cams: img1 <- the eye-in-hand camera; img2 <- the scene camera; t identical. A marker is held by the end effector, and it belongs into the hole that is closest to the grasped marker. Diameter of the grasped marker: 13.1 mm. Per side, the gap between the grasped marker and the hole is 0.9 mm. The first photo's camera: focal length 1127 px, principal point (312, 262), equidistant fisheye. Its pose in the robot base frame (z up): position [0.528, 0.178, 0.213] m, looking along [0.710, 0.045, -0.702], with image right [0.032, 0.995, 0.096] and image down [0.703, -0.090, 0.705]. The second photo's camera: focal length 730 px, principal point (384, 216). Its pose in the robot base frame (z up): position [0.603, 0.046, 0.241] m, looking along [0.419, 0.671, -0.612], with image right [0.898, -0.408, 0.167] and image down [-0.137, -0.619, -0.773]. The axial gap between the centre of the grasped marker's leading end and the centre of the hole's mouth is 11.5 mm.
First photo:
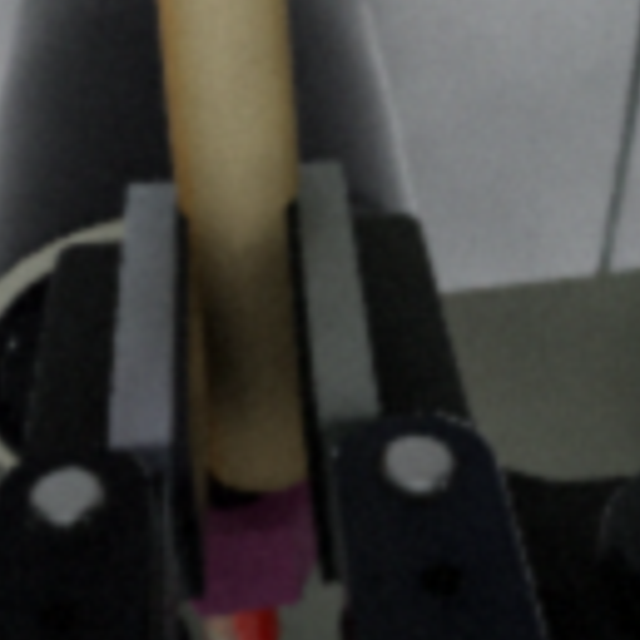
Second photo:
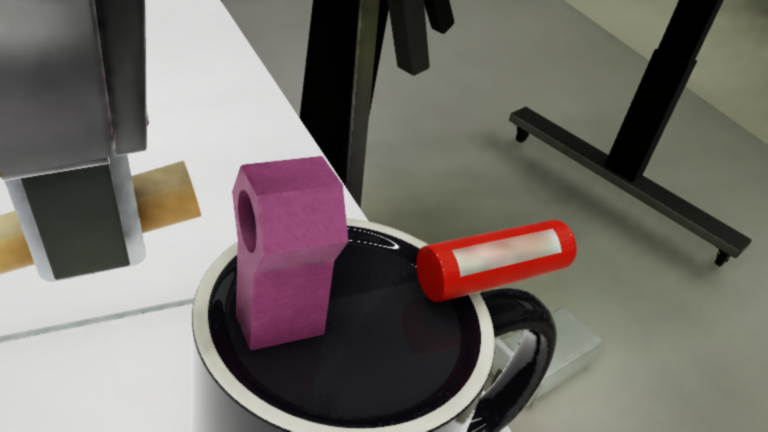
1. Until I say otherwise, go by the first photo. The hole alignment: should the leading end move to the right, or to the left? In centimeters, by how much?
Left, 0.47 cm
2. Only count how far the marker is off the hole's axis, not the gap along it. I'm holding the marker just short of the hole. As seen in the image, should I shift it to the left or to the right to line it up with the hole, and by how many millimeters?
To the left, 4.7 mm
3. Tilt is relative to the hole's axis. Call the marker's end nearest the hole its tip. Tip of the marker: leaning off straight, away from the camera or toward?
Toward
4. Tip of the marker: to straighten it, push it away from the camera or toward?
Away
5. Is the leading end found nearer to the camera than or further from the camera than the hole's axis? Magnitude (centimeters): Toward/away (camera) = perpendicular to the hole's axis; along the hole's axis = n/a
Nearer, 0.78 cm
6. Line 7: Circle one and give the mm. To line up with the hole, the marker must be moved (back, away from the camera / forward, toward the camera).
Back, away from the camera, 7.8 mm
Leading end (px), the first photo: (263, 451)
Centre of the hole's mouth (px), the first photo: (225, 459)
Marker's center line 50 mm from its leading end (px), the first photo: (225, 35)
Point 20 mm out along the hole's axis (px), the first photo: (208, 358)
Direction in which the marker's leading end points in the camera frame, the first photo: [0.05, 0.84, 0.54]
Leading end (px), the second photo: (192, 188)
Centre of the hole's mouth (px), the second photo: (247, 221)
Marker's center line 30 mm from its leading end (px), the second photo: (53, 229)
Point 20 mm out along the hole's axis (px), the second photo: (158, 234)
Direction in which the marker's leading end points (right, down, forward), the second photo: [0.91, -0.30, 0.27]
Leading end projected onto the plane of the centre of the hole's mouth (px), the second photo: (242, 182)
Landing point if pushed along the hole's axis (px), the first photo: (269, 505)
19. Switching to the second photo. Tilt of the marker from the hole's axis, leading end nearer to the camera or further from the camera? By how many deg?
Nearer, 8°
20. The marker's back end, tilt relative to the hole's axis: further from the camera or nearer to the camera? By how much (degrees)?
Further, 8°
